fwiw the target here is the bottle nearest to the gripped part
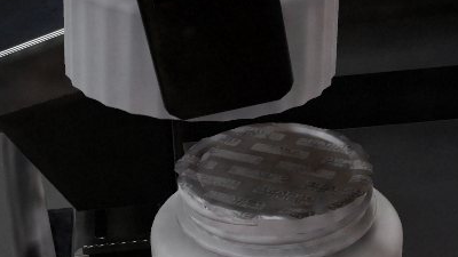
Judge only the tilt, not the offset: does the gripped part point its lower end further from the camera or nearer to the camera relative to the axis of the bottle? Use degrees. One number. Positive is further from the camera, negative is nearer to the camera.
-1

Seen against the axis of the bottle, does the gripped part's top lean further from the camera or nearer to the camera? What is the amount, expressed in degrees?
further, 1°

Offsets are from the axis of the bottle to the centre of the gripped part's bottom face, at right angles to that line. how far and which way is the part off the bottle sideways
14 mm left

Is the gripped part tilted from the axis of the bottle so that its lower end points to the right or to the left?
left

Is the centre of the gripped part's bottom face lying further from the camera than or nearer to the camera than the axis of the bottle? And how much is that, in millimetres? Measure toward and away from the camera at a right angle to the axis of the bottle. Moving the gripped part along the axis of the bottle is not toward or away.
nearer, 1 mm

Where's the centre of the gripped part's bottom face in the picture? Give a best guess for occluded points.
(200,64)

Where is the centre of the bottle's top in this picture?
(273,165)

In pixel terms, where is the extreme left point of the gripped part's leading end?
(65,61)

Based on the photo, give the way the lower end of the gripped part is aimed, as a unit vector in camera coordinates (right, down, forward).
[-0.03, 0.89, 0.45]

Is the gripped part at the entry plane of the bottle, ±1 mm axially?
no

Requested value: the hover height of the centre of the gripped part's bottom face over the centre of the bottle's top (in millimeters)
23 mm

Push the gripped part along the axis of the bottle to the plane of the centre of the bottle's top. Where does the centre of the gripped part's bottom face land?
(205,170)

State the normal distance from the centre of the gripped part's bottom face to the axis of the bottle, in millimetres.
14 mm
